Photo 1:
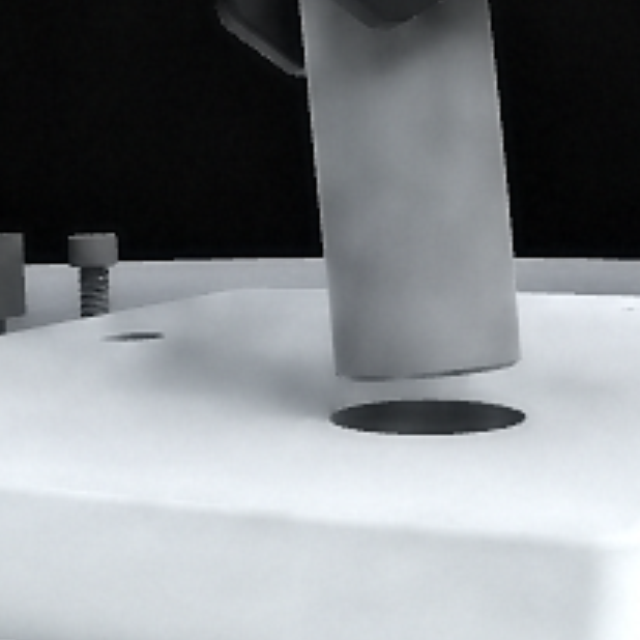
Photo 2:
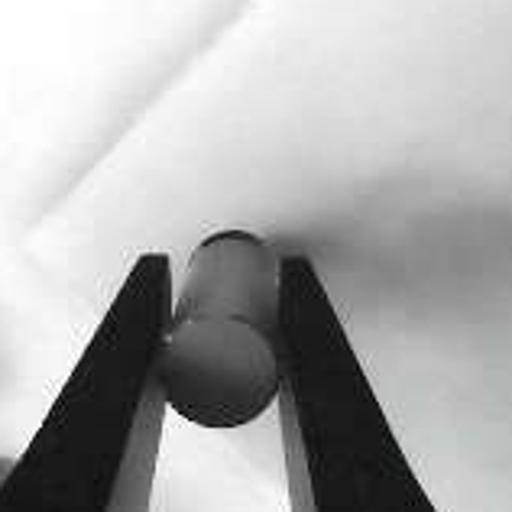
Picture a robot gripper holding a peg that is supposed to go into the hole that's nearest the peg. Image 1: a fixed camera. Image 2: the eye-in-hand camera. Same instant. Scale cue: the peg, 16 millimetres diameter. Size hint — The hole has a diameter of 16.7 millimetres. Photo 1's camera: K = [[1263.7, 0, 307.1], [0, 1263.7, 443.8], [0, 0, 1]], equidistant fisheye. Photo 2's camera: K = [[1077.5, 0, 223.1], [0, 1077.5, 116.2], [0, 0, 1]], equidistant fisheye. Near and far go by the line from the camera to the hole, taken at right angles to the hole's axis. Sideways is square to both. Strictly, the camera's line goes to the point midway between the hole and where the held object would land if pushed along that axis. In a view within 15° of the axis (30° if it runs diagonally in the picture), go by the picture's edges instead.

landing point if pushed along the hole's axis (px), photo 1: [429, 415]
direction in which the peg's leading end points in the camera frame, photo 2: [0.04, -0.08, 1.00]

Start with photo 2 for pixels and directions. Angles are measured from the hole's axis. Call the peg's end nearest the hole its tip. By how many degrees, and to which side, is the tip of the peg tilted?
4° to the left
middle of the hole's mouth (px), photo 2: [235, 276]
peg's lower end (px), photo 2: [231, 283]
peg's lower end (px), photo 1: [428, 370]
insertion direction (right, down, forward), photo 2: [0.13, -0.12, 0.98]
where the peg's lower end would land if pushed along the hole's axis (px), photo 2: [234, 277]
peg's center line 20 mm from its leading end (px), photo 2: [227, 313]

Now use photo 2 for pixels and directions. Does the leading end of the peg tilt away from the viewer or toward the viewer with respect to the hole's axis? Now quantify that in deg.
4° away
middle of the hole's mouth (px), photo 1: [427, 415]
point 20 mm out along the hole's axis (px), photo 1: [424, 181]
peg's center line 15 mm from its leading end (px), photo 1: [413, 195]
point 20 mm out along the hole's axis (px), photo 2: [220, 310]

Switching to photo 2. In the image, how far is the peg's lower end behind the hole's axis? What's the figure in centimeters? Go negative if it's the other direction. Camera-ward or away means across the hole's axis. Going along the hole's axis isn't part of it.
0.0

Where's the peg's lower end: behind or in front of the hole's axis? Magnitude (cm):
0.0 cm
